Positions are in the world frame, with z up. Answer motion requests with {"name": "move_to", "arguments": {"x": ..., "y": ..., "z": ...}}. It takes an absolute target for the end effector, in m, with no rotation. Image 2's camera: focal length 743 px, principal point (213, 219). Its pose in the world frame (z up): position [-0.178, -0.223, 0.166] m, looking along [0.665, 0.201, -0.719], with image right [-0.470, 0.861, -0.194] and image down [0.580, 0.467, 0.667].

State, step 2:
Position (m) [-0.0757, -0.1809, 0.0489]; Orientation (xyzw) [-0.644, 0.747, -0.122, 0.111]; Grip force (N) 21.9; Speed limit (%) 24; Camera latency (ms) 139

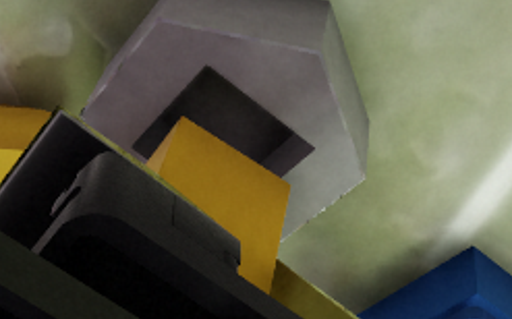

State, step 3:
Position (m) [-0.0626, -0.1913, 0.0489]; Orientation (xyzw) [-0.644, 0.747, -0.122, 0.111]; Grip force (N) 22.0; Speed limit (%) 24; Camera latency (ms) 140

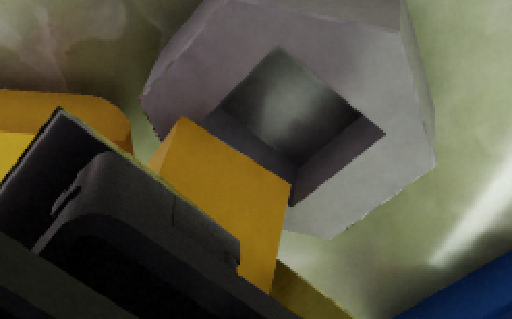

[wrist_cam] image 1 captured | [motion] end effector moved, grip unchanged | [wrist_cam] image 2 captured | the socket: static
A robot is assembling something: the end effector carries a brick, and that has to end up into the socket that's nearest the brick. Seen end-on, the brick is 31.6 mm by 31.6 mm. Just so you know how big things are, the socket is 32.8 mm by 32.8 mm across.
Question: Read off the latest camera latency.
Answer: 140 ms
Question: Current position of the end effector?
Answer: [-0.0626, -0.1913, 0.0489]
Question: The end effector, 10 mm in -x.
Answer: {"name": "move_to", "arguments": {"x": -0.0726, "y": -0.1913, "z": 0.0489}}
